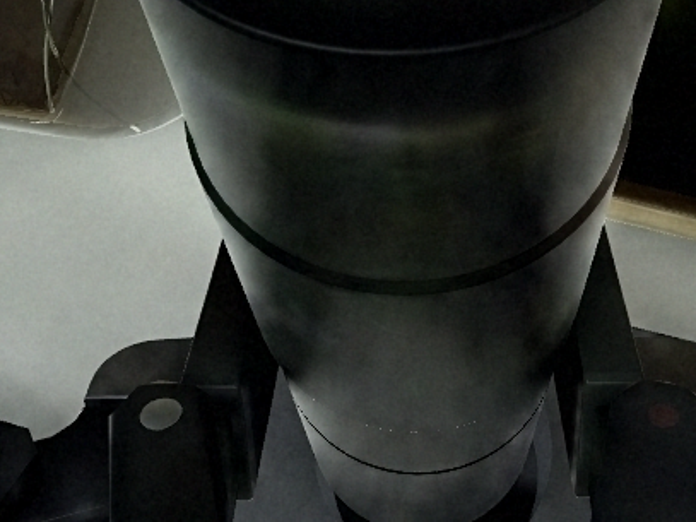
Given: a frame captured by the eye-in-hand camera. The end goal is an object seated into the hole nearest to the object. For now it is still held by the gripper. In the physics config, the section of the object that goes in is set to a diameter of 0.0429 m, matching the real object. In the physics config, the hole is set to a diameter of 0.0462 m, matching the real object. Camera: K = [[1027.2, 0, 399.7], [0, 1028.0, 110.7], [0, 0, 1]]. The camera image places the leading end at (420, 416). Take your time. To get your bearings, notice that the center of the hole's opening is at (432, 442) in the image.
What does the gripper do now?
Tilt the object's back end 5° toward the bottom of the picture, pivoting on its leading end. Move the object 2.1 mm right and 4.2 mm toward the bottom of the picture. Then push it straight in.
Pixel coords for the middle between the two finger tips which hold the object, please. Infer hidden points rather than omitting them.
(416, 253)
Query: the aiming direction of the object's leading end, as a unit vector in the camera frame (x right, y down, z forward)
[0.03, 0.54, 0.84]
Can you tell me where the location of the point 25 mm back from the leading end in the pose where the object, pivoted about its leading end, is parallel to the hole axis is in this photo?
(416, 389)
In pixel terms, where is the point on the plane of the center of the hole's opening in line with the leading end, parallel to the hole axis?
(421, 420)
